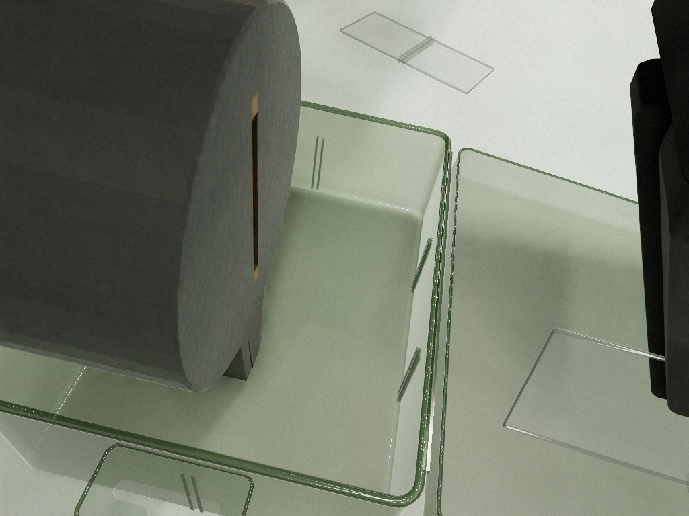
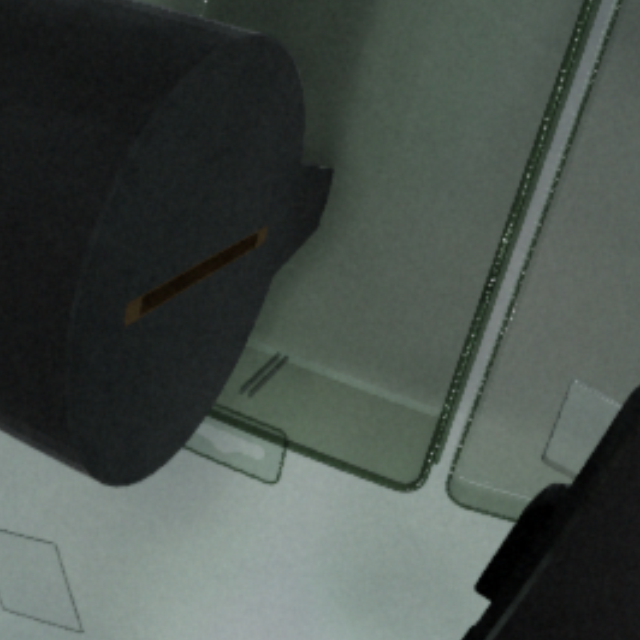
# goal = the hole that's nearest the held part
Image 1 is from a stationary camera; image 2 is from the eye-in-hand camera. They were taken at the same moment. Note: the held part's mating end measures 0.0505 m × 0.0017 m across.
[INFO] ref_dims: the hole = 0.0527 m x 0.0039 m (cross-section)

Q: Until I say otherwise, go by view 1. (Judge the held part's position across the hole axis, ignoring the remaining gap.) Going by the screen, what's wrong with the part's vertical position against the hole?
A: It's low
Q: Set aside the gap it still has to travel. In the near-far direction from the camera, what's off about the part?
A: It's too far from the camera.
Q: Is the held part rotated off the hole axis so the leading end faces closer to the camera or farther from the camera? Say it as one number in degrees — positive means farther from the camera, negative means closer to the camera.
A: 10
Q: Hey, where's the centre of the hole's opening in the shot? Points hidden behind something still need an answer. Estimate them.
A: [255, 204]
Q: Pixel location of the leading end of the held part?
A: [524, 383]
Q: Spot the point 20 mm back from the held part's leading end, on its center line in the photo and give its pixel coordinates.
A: [601, 406]
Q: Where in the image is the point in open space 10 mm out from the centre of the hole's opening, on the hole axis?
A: [293, 212]
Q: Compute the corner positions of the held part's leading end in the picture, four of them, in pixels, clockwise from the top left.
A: [553, 325], [553, 330], [501, 428], [502, 423]
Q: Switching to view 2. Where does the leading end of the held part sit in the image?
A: [558, 413]
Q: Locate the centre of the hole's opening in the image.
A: [206, 267]
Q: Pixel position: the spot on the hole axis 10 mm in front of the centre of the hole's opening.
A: [249, 284]
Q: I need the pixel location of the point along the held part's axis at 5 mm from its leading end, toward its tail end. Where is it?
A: [576, 424]
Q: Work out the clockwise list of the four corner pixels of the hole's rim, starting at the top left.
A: [142, 296], [259, 231], [255, 246], [139, 316]
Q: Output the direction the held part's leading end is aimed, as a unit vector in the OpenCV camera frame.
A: [-0.87, -0.49, 0.07]
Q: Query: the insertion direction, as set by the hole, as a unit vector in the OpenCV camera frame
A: [-0.94, -0.34, 0.01]
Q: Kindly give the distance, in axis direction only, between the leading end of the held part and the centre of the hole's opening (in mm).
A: 80
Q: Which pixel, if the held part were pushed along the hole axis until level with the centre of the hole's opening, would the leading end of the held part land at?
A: [246, 299]
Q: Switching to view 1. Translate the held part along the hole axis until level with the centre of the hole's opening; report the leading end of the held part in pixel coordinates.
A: [237, 316]
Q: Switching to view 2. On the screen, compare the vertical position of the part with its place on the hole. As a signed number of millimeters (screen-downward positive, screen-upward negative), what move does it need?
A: -3 mm
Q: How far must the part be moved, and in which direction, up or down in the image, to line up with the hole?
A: 3 mm up
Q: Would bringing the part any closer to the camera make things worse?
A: No
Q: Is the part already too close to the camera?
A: No
